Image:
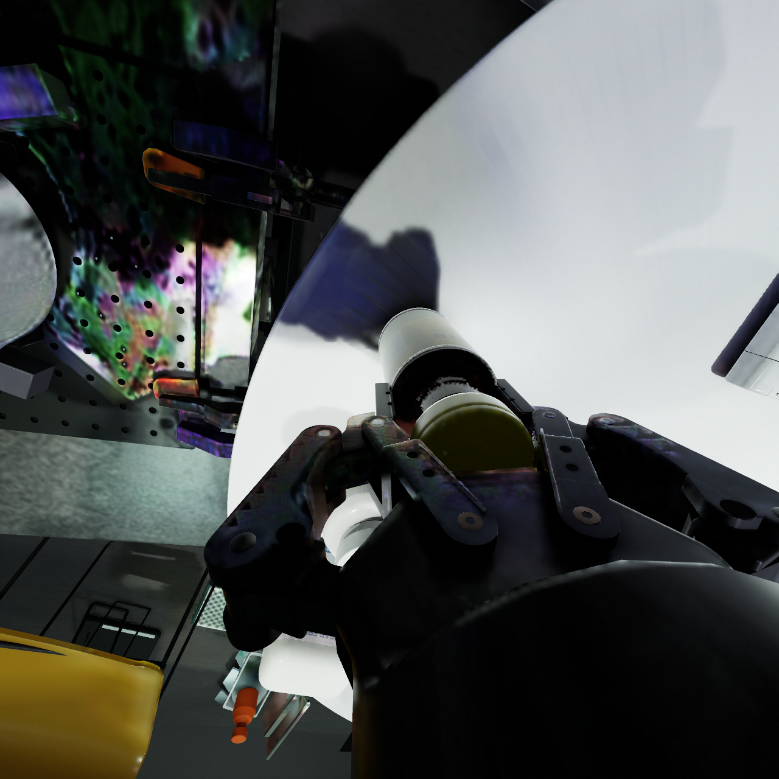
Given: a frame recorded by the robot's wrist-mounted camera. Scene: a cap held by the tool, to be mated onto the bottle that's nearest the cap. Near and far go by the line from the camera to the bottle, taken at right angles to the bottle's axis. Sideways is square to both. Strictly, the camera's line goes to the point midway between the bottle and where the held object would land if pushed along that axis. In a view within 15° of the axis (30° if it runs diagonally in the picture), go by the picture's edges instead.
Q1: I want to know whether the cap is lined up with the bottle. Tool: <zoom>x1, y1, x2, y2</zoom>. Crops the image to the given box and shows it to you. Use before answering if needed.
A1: <zoom>370, 320, 560, 510</zoom>
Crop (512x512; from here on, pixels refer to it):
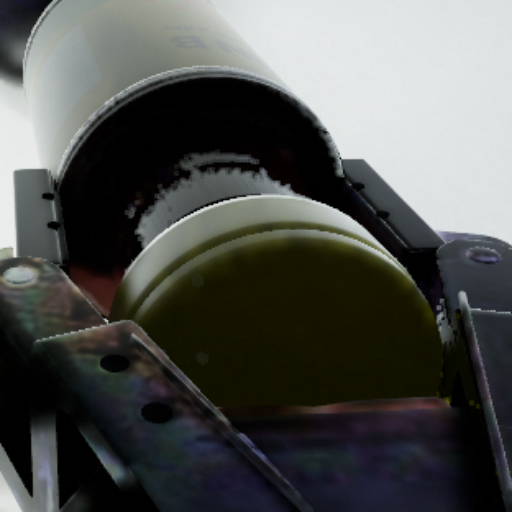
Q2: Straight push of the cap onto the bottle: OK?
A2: No. Swing the cap's rear end 3 degrees away from the camera, pivoting on its leading end. Then slide it straight on.
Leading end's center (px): (253, 330)
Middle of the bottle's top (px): (240, 294)
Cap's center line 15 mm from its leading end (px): (285, 397)
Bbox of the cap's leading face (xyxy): [106, 194, 399, 450]
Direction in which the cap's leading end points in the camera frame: [-0.06, -0.39, 0.92]
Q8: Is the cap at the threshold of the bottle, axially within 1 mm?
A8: No
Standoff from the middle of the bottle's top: 10.8 mm
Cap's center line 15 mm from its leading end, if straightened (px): (288, 401)
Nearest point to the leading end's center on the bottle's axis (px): (262, 337)
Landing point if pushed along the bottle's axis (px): (232, 287)
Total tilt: 3 degrees
